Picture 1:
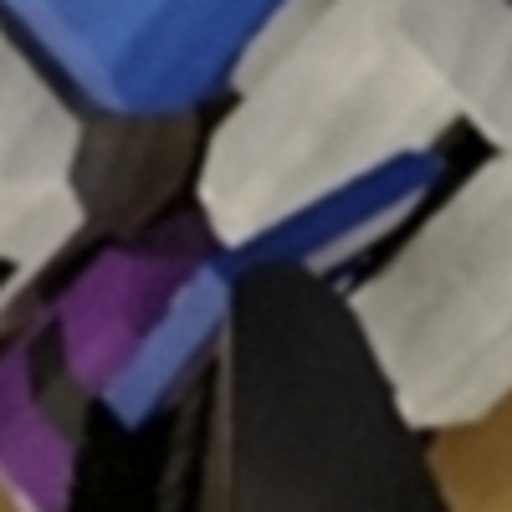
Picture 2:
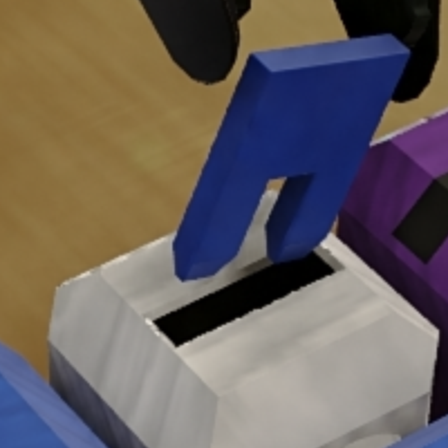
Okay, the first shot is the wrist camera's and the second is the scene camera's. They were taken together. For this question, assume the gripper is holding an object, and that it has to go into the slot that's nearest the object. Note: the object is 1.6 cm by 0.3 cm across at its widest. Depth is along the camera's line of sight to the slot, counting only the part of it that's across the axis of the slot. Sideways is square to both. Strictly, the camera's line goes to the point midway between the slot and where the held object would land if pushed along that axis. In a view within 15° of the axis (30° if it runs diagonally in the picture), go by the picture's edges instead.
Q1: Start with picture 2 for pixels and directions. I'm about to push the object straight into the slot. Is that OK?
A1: Not yet. Tilt the object's tail end 18° to the left and 9° toward the viewer, pivoting on its leading end. Turn it 2° clockwise, as seen from its tail end. Move the object 0.5 mm to the right. Then push it straight in.
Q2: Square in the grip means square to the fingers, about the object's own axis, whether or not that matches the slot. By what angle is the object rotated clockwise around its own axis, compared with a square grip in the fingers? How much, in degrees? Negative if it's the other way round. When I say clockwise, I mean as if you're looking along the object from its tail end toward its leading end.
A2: -1
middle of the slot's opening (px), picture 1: (398, 212)
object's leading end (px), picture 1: (389, 216)
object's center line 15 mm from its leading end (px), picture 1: (245, 304)
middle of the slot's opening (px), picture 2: (244, 291)
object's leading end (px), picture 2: (239, 267)
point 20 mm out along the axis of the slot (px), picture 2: (252, 112)
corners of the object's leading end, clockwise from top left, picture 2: (165, 273), (295, 247), (310, 261), (180, 288)
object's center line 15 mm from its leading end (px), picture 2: (300, 125)
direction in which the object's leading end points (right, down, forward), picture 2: [-0.27, 0.75, 0.60]
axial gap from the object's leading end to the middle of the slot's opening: 3.2 mm
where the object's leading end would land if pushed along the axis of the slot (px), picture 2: (238, 294)
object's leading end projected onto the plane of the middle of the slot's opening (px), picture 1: (405, 206)
